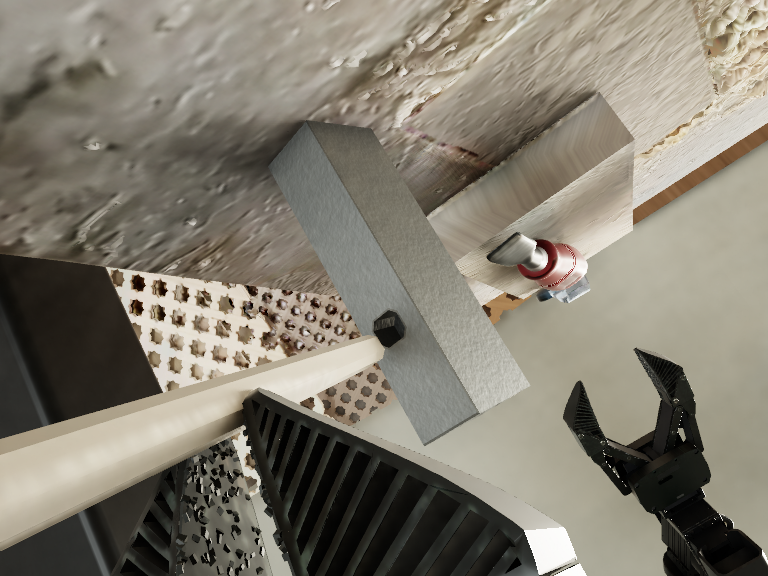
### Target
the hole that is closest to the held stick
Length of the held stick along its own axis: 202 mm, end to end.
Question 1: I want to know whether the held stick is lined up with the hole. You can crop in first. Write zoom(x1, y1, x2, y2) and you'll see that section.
zoom(240, 240, 460, 460)
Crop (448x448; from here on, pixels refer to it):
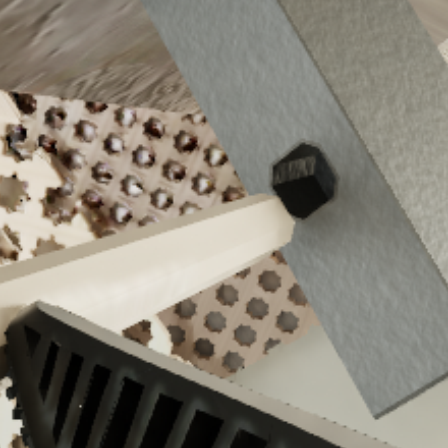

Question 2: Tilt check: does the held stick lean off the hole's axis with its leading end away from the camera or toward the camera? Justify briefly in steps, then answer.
If it were straight, the held stick would be seen about 41° from end-on
It's seen about 14° from end-on
Its rear end leans 41 - 14 = 27° toward the camera, so its leading end points away from the camera
=> Away

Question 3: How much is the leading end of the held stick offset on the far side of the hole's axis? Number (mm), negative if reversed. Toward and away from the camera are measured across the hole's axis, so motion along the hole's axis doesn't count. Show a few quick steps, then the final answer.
Leading end at (258, 227), hole at (302, 181)
Gap along the axis ≈ 14.0 mm
Pushed straight in, it lands at (313, 211)
Its miss has a component of 1.6 px toward the camera
Scale that way ≈ 4.9 px/mm
Offset = 1.6 / 4.9 = 0.3 mm
=> -0.3

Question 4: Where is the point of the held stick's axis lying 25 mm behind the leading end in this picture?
(215, 244)

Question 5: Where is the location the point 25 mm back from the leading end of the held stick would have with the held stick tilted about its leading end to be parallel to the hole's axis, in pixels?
(145, 262)
